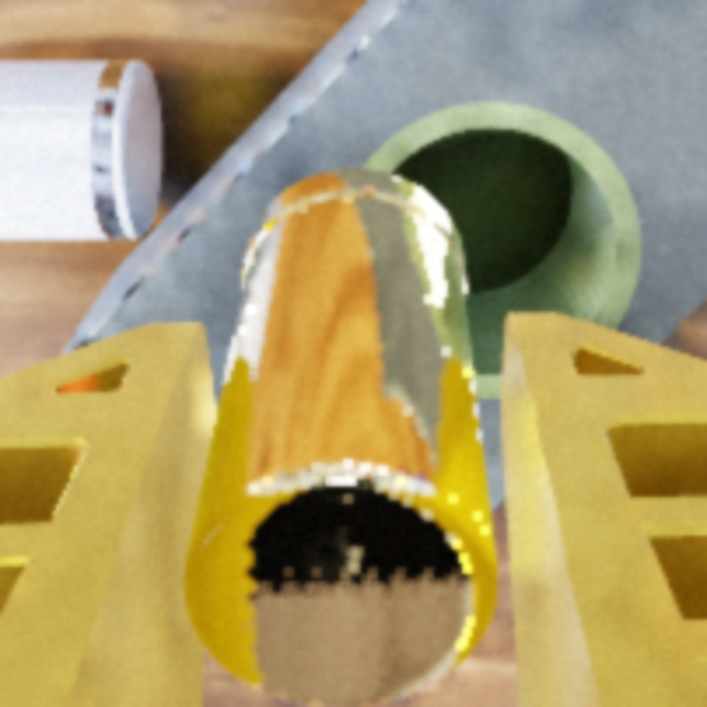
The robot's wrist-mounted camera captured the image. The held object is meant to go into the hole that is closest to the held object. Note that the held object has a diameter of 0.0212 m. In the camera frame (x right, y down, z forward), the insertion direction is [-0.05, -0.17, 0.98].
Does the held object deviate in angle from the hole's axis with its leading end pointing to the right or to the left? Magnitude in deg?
2.8° right

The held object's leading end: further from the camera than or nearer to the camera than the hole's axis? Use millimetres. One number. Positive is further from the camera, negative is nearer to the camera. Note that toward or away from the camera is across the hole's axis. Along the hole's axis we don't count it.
-2.5

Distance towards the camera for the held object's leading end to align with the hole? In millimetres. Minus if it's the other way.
-2.5

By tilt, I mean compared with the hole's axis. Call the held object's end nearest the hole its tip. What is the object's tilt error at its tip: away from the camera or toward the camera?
The tip is off by 12.9° toward the camera.

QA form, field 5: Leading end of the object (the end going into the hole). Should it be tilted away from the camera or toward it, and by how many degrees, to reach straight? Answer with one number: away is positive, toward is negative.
12.9°
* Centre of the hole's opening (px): (488, 253)
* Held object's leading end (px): (355, 266)
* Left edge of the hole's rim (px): (361, 275)
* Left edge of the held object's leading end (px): (248, 281)
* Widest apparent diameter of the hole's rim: 257 px
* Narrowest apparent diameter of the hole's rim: 245 px
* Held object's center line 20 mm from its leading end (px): (351, 395)
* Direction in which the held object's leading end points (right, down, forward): [-0.03, -0.39, 0.92]
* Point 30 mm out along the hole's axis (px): (531, 374)
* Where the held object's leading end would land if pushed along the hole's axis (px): (355, 252)
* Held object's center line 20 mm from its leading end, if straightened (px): (353, 344)
